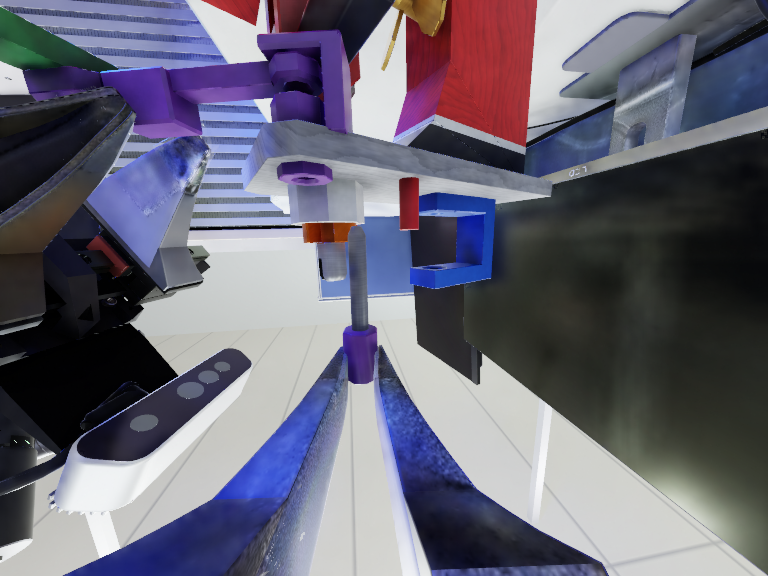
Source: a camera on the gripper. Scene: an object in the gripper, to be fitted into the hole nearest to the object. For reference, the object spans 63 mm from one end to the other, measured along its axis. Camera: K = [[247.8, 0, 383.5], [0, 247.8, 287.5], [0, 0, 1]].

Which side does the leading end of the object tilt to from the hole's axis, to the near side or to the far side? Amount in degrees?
0 degrees
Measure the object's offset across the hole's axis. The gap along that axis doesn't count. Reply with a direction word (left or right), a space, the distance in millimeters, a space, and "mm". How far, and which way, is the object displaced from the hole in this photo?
right 17.5 mm
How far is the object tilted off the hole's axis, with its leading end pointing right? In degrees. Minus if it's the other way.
1
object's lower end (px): (356, 226)
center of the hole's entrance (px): (305, 180)
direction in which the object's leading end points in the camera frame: [-0.02, -0.98, -0.19]
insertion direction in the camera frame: [-0.03, -0.98, -0.20]
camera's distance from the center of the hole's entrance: 10.3 cm
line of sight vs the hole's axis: 78 degrees
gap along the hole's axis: 16.7 mm
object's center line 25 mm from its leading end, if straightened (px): (359, 289)
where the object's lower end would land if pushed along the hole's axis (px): (354, 179)
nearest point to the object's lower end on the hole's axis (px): (309, 227)
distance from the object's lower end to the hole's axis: 17.7 mm
